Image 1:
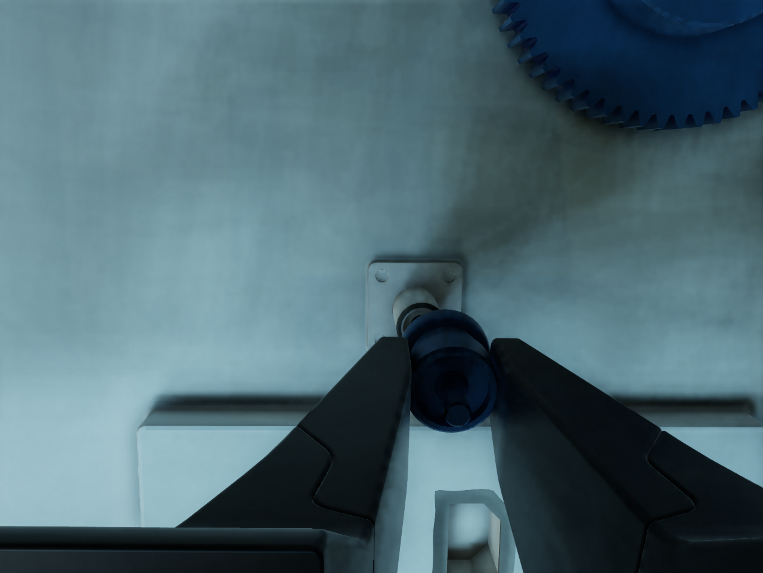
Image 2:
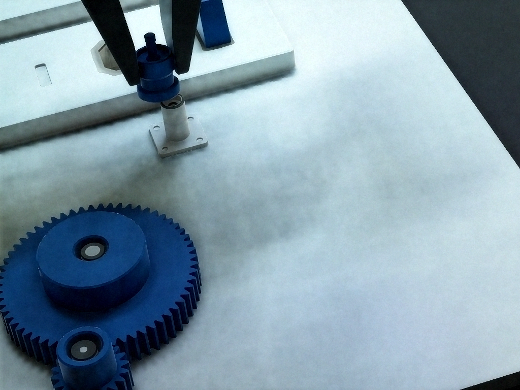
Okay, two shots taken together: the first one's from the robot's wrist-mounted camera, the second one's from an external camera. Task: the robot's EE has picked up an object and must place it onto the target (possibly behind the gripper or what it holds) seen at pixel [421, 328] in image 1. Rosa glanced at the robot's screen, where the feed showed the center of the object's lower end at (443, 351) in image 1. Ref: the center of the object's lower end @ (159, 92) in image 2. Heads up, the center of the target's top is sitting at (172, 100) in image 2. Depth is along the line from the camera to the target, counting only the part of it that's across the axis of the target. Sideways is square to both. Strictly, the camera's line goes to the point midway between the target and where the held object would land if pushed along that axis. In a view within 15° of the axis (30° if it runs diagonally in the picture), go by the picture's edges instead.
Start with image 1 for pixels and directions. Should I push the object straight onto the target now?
No. Tilt the object's back end 4° right and 6° to the near side, pivoting on its leading end. Shift the object 1.9 mm left and 4.3 mm to the near side. Then slide it straight on.
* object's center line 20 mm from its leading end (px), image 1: (456, 407)
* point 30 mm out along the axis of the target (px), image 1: (442, 385)
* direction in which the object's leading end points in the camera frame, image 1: [-0.01, -0.30, 0.95]
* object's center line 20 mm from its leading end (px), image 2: (150, 40)
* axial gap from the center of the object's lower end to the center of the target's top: 2.3 mm
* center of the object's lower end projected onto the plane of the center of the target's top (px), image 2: (160, 97)
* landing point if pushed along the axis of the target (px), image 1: (441, 347)
